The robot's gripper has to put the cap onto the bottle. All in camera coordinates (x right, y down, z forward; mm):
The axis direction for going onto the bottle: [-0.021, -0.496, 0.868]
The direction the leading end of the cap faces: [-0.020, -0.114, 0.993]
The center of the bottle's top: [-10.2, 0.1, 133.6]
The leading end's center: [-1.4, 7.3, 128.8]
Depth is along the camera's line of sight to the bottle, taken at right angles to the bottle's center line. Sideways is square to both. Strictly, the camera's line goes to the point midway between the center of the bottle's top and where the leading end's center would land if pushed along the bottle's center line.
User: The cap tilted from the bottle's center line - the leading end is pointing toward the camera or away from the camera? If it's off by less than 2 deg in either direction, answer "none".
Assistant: away
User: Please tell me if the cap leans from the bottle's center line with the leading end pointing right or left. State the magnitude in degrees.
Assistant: right, 1 deg
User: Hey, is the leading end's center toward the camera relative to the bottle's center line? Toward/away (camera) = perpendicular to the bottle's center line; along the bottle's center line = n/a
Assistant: no
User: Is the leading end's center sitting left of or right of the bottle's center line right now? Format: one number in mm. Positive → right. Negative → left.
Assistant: 8.8
